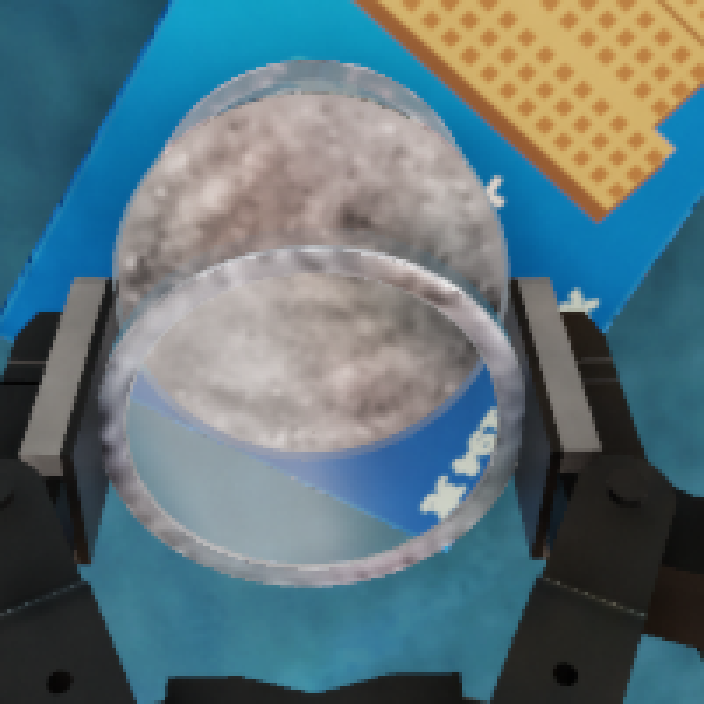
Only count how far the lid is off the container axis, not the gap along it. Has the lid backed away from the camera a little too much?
Yes
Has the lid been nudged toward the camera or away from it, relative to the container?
Away from it
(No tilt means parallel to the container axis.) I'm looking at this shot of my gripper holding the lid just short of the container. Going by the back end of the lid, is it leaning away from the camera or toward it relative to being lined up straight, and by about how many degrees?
Away from the camera, 11°
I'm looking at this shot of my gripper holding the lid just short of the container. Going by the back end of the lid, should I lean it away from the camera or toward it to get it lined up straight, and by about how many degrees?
Toward the camera, 11°
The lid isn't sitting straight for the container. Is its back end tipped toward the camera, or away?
Away
